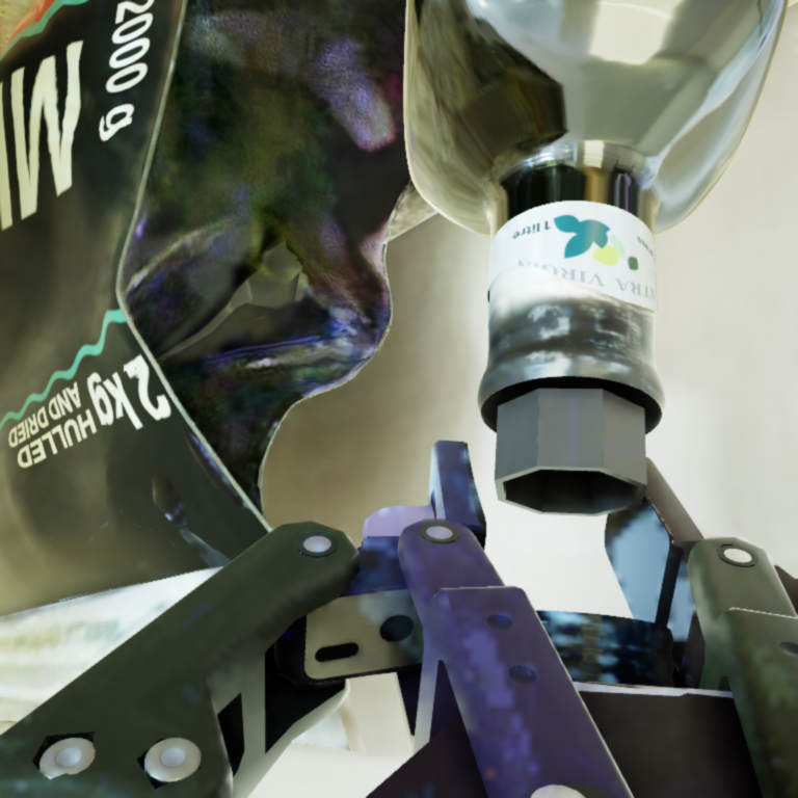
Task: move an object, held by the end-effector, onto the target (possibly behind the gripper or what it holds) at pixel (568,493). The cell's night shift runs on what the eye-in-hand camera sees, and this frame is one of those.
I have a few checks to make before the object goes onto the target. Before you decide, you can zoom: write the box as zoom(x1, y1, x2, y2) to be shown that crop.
zoom(400, 330, 760, 690)
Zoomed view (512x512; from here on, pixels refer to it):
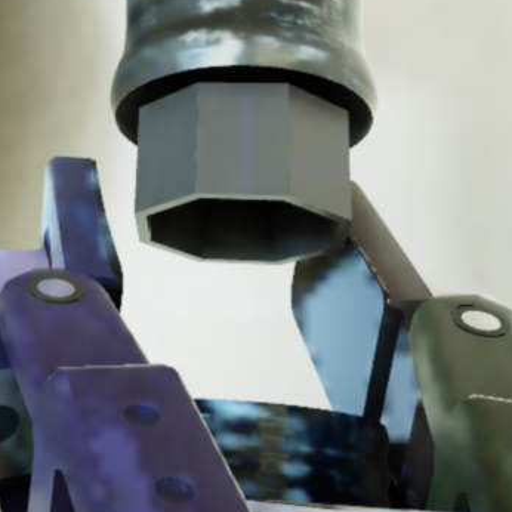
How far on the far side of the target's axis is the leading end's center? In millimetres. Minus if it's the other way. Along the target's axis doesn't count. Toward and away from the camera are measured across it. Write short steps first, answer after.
Leading end at (239, 419), target at (240, 232)
Gap along the axis ≈ 22.3 mm
Pushed straight on, it lands at (241, 234)
Its miss has a component of 2.3 px away from the camera
Scale that way ≈ 2.72 px/mm
Offset = 2.3 / 2.72 = 0.8 mm
So: 0.8
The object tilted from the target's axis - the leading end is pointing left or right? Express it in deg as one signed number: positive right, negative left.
0
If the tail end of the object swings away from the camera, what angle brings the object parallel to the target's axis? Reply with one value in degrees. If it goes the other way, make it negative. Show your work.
If it were straight, the object would be seen about 79° from end-on
It's seen about 83° from end-on
Its tail end leans 83 - 79 = 4° away from the camera, so its leading end points toward the camera
So: -4
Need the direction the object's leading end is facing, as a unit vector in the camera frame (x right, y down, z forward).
[0.09, -0.93, 0.36]
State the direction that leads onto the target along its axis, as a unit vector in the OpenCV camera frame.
[0.10, -0.90, 0.42]
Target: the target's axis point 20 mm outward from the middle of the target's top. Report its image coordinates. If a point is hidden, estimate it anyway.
(238, 397)
